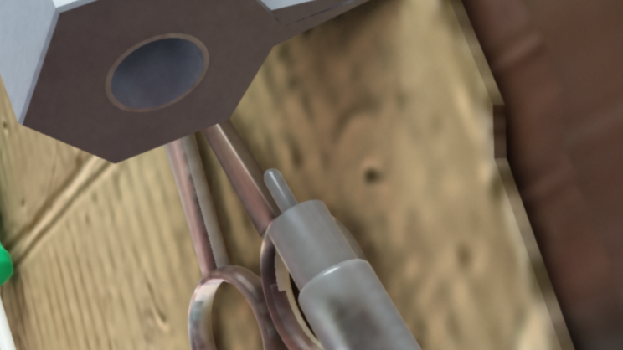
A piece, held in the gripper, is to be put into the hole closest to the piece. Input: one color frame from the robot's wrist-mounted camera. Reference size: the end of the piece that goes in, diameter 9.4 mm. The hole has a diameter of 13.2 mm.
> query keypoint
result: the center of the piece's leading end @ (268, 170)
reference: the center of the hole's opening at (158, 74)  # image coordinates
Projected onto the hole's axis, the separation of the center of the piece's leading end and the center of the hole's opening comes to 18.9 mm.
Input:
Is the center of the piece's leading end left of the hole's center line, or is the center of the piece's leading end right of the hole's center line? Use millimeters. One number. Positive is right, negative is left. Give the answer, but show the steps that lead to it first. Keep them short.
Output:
Leading end at (268, 170), hole at (158, 74)
Gap along the axis ≈ 18.9 mm
Pushed straight in, it lands at (209, 63)
Its miss has a component of 50.5 px right
Scale that way ≈ 7.38 px/mm
Offset = 50.5 / 7.38 = 6.8 mm
So: 6.8
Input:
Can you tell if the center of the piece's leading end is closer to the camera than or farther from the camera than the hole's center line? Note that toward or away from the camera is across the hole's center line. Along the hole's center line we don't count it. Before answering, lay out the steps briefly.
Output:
Leading end at (268, 170), hole at (158, 74)
Gap along the axis ≈ 18.9 mm
Pushed straight in, it lands at (209, 63)
Its miss has a component of 14.2 px farther from the camera
Scale that way ≈ 4.59 px/mm
Offset = 14.2 / 4.59 = 3.1 mm
So: Farther
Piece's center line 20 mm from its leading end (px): (346, 306)
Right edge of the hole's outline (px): (202, 51)
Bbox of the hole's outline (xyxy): [110, 37, 203, 108]
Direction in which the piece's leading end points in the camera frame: [-0.43, -0.78, 0.45]
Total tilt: 1°
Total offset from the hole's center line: 7.5 mm
